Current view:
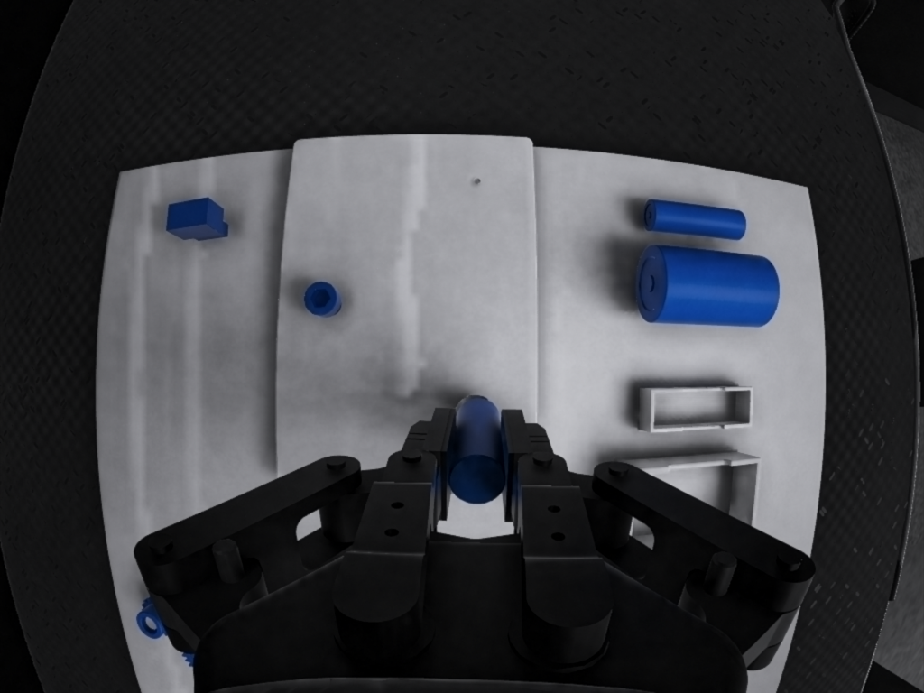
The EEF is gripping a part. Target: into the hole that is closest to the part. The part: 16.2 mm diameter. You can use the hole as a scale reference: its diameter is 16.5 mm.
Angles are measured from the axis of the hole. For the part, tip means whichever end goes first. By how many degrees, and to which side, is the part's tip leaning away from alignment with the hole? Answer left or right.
4 degrees, right

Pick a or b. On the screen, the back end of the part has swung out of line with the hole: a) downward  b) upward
a

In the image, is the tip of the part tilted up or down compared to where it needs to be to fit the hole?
up

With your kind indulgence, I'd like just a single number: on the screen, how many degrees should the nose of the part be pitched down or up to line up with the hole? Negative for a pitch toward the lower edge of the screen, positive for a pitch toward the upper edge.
-16°

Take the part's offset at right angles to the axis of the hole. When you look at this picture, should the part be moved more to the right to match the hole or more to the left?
left
